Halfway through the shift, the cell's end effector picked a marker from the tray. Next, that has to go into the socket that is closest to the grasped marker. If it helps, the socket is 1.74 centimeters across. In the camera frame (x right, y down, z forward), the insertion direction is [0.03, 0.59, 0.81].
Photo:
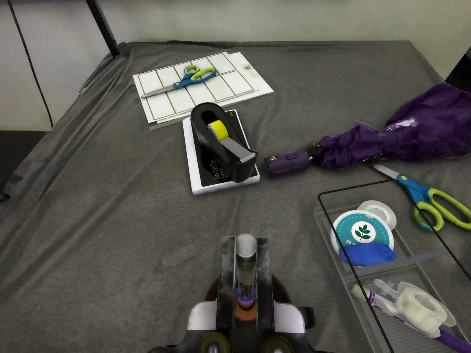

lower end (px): [245, 299]
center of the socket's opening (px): [246, 301]
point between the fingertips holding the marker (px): [245, 246]
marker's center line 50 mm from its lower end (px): [245, 290]
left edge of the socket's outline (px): [238, 301]
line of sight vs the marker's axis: 8°
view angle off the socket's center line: 8°
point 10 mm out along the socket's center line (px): [246, 300]
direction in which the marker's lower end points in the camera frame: [0.04, 0.59, 0.81]
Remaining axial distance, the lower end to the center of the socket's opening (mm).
Can't tell exactly from nearly end-on: about 0 to 13 mm. A look from the side would help.
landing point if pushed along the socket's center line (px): [245, 299]
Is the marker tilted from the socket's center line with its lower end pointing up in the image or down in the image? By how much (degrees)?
0°
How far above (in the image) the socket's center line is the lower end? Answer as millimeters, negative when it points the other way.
+2.0
